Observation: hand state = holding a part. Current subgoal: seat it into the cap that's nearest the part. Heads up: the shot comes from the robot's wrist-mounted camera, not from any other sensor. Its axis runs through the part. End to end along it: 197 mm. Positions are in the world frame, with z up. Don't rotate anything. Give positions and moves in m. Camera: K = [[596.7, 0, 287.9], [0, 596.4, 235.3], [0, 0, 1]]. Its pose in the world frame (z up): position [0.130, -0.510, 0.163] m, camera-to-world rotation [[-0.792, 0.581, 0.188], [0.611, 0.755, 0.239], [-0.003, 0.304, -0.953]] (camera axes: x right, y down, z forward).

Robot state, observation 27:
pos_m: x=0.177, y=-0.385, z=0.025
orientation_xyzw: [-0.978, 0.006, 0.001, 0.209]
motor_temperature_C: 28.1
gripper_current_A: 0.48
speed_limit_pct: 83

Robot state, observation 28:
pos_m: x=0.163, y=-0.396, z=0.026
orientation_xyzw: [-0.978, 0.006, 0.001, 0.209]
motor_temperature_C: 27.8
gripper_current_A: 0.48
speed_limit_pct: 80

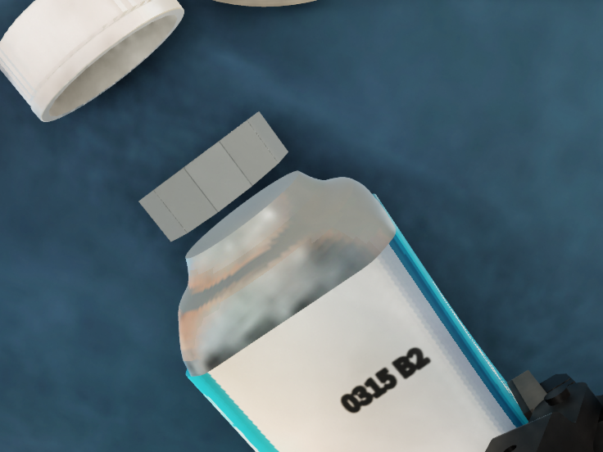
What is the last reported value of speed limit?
80%

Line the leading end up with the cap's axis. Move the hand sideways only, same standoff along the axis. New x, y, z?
x=0.166, y=-0.396, z=0.023

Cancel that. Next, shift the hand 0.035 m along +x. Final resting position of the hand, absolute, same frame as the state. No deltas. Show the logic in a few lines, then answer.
Now at x=0.163, y=-0.396, z=0.026
Move by x=0.035, y=0.000, z=0.000
x: 0.163 + 0.035 = 0.198
y: -0.396 + 0.000 = -0.396
z: 0.026 + 0.000 = 0.026
Answer: x=0.198, y=-0.396, z=0.026
